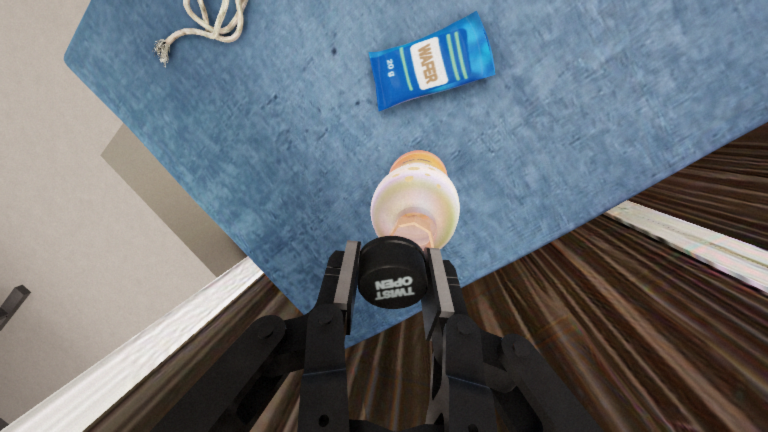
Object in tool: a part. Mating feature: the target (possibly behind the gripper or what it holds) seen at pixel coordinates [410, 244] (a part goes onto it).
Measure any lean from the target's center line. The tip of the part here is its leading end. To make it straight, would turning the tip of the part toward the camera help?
No
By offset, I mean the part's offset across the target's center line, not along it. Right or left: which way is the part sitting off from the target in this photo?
left
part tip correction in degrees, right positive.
10
